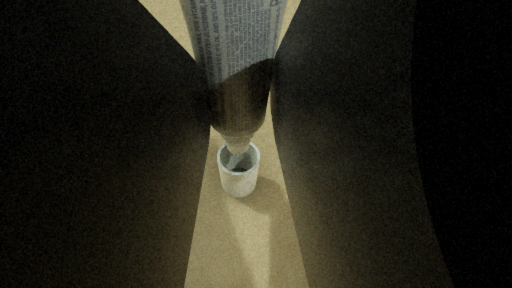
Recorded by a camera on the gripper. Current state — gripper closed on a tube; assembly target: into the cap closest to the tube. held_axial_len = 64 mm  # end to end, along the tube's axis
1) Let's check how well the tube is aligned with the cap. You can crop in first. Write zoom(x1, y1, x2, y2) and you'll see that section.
zoom(120, 60, 280, 220)
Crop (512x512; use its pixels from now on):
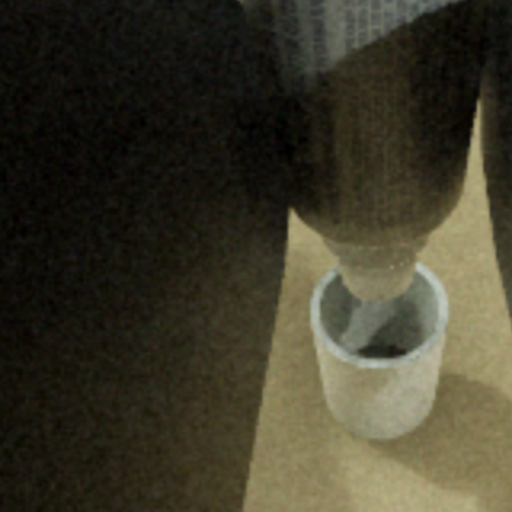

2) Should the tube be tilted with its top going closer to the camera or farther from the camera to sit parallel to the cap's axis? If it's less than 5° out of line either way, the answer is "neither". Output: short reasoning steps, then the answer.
If it were straight, the tube would be seen about 35° from end-on
It's seen about 34° from end-on
Its top leans 35 - 34 = 1° closer to the camera, so its leading end points farther from the camera
Answer: neither

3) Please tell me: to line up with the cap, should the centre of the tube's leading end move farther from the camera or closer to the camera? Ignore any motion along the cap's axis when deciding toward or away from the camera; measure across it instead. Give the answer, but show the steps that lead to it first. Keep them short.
Leading end at (377, 276), cap at (379, 307)
Gap along the axis ≈ 8.5 mm
Pushed straight in, it lands at (377, 322)
Its miss has a component of 14.3 px closer to the camera
Scale that way ≈ 7.81 px/mm
Offset = 14.3 / 7.81 = 1.8 mm
Answer: Farther
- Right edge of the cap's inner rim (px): (439, 308)
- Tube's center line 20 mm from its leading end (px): (375, 142)
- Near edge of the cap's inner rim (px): (379, 359)
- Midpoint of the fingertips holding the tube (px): (373, 95)
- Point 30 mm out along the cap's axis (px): (382, 109)
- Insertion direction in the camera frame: [-0.05, 0.58, 0.81]
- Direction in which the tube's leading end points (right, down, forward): [-0.04, 0.56, 0.83]
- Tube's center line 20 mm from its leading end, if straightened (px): (378, 138)
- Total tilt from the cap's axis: 2°
